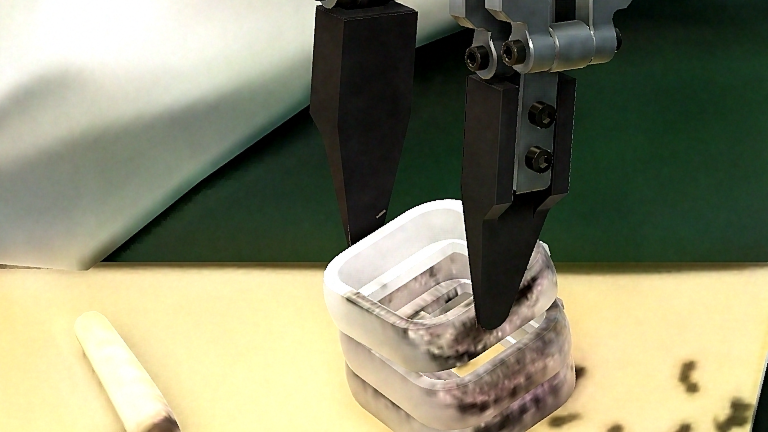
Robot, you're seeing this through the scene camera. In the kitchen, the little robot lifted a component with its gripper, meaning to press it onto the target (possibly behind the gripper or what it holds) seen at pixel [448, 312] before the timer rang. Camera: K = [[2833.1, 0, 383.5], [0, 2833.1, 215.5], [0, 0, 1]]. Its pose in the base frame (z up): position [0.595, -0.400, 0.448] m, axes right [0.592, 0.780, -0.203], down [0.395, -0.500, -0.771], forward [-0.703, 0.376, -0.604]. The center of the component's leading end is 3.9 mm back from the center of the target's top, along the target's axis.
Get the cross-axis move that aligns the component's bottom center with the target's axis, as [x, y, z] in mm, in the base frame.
[-0.6, 0.7, 0.0]
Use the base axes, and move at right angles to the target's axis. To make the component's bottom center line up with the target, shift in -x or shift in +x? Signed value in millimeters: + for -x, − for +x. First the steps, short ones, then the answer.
Move right ≈ 0.3 mm, along [0.49, 0.87, 0.00]
Move away from the camera ≈ 0.8 mm, along [-0.87, 0.49, 0.00]
x: 0.3 × 0.49 + 0.8 × -0.87 = -0.5 mm
So: 0.5
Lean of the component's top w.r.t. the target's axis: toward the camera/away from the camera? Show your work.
If it were straight, the component would be seen about 51° from end-on
It's seen about 58° from end-on
Its top leans 58 - 51 = 7° away from the camera, so its bottom points toward the camera
So: away
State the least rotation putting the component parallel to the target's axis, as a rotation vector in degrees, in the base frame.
[0, 8, 0]
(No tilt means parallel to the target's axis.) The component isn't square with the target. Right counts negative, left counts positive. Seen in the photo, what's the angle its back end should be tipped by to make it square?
-4°
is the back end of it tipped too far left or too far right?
left
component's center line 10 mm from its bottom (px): (433, 267)
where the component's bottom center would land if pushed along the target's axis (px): (447, 315)
